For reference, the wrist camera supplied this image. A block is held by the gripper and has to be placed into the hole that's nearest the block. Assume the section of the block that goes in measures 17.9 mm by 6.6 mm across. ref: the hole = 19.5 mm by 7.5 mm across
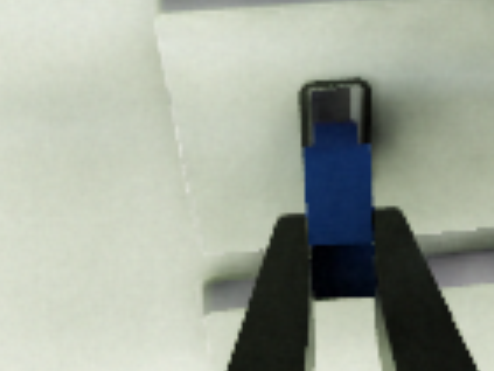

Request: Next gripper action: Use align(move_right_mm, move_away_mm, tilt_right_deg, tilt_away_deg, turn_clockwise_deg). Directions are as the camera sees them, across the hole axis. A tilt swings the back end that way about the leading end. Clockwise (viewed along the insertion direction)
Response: align(0.8, -3.5, 3, 10, 0)
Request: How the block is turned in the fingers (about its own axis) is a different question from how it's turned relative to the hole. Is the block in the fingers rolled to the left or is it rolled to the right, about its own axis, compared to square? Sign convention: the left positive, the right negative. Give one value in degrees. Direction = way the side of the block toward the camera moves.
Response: -1
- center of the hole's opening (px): (336,138)
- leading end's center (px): (336,170)
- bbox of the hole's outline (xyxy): [310, 87, 360, 185]
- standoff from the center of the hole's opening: 3.7 mm
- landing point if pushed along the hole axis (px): (334,155)
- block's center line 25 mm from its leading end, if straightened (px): (355,290)
